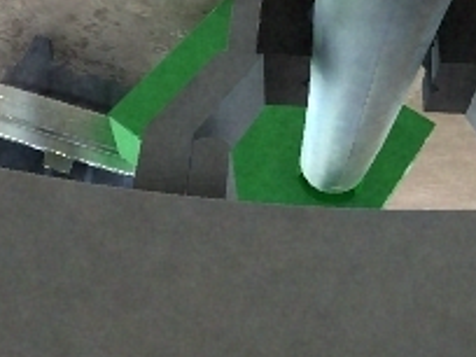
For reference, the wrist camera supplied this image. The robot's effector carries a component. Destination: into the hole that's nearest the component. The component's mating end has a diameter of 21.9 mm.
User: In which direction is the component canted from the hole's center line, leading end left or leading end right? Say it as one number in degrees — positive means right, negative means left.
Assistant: 1

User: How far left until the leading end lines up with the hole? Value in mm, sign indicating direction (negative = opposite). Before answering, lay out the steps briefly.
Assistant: Leading end at (333, 161), hole at (330, 173)
Gap along the axis ≈ 14.3 mm
Pushed straight in, it lands at (328, 177)
Its miss has a component of 1.0 px left
Scale that way ≈ 2.96 px/mm
Offset = 1.0 / 2.96 = 0.3 mm
=> -0.3

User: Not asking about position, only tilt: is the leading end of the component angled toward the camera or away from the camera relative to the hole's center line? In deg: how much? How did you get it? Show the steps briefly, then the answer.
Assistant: Leading end at (333, 161)
50 mm back along its center line: (345, 119)
If it were straight, that would be at (357, 88)
The difference has a component of 32.1 px toward the camera
At about 3.28 px/mm, that's 32.1 / 3.28 = 9.8 mm
Its back end leans asin(9.8 / 50) = 11° that way, so its leading end points away from the camera
=> away, 11°

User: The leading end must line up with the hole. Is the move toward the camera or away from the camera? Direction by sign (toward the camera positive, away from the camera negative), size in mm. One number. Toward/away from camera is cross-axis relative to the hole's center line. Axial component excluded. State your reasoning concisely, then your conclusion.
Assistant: Leading end at (333, 161), hole at (330, 173)
Gap along the axis ≈ 14.3 mm
Pushed straight in, it lands at (328, 177)
Its miss has a component of 4.8 px toward the camera
Scale that way ≈ 2.63 px/mm
Offset = 4.8 / 2.63 = 1.8 mm
=> -1.8

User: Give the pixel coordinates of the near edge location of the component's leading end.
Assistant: (323, 191)

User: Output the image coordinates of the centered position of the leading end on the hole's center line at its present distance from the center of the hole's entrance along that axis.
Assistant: (336, 156)
